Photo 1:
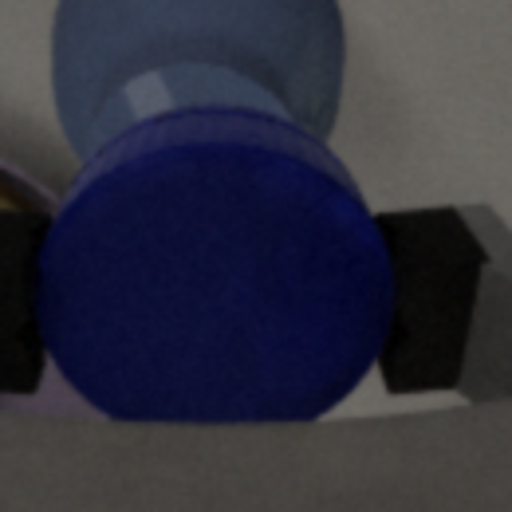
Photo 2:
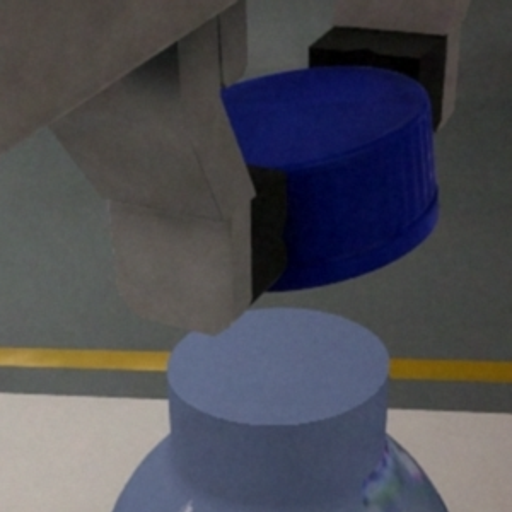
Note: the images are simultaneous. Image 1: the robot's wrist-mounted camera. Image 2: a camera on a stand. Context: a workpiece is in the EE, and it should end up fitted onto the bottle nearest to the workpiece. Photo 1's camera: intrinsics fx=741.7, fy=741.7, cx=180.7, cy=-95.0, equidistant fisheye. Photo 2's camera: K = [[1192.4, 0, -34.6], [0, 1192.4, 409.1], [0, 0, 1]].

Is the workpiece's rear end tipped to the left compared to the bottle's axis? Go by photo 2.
Yes

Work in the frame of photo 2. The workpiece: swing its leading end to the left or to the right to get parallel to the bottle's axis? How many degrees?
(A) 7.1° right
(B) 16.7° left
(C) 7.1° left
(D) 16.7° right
C

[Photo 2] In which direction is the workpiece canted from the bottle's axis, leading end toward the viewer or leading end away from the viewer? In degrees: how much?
2.7° toward

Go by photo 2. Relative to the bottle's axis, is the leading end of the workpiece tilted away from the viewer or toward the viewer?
Toward

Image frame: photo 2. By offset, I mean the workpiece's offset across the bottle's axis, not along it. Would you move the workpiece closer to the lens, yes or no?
Yes

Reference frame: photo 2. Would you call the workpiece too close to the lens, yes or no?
No

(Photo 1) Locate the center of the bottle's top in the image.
[196, 165]

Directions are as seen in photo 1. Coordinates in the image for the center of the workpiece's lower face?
[213, 251]

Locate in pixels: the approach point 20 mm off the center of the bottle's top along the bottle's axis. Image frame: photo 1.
[195, 225]

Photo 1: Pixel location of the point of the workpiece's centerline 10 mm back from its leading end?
[213, 283]

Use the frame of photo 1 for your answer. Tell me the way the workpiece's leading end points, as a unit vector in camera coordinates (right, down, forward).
[0.04, 0.06, 1.00]

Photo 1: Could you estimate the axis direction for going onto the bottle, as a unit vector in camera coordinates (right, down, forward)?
[0.02, -0.07, 1.00]

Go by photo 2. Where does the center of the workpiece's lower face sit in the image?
[294, 228]

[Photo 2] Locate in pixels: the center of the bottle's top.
[275, 361]

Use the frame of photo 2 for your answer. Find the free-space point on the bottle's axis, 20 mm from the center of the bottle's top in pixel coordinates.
[276, 253]

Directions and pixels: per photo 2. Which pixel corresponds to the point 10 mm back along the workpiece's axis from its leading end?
[287, 166]

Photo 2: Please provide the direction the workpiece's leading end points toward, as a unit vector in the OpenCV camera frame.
[0.25, 0.82, 0.51]

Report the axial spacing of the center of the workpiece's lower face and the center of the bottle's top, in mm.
24

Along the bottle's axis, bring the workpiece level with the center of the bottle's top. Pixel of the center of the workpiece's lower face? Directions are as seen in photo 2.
[293, 357]

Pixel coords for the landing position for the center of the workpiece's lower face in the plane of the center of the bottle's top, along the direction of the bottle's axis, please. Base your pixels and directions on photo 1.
[210, 176]
